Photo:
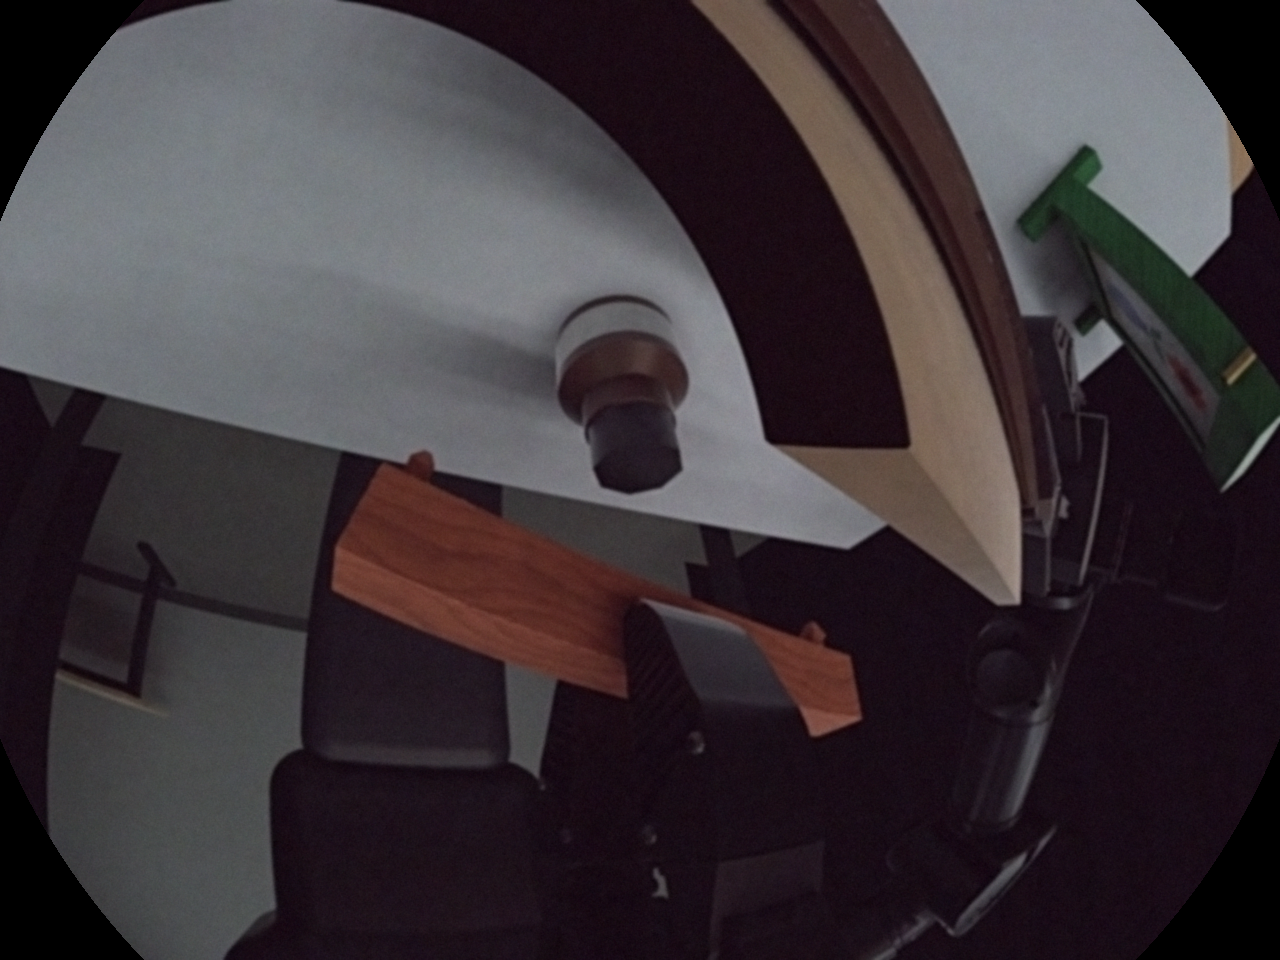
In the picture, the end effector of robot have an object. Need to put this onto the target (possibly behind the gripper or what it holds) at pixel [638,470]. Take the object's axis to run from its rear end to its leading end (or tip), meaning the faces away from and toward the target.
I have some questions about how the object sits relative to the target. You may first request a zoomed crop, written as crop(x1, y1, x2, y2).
crop(230, 50, 930, 750)
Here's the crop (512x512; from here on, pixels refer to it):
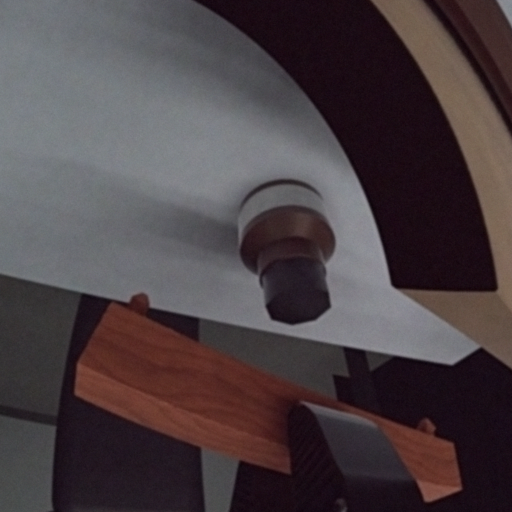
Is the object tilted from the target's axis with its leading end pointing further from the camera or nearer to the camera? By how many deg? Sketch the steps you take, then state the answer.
If it were straight, the object would be seen about 66° from end-on
It's seen about 53° from end-on
Its rear end leans 66 - 53 = 13° nearer to the camera, so its leading end points further from the camera
So: 13° further
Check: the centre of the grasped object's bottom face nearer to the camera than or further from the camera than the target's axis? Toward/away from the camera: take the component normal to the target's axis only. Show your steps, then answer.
Leading end at (310, 373), target at (298, 307)
Gap along the axis ≈ 35.5 mm
Pushed straight on, it lands at (298, 302)
Its miss has a component of 4.5 px nearer to the camera
Scale that way ≈ 1.23 px/mm
Offset = 4.5 / 1.23 = 3.7 mm
So: Nearer
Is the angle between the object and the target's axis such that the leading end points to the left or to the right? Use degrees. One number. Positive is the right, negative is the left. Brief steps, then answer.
Leading end at (310, 373)
10 mm back along its center line: (309, 393)
If it were straight, that would be at (314, 395)
The difference has a component of 4.0 px to the left
At about 2.55 px/mm, that's 4.0 / 2.55 = 1.6 mm
Its rear end leans asin(1.6 / 10) = 9° that way, so its leading end points to the right
So: +9
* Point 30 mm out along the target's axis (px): (308, 364)
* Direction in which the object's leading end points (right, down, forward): [0.04, -0.69, 0.73]
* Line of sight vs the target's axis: 55°
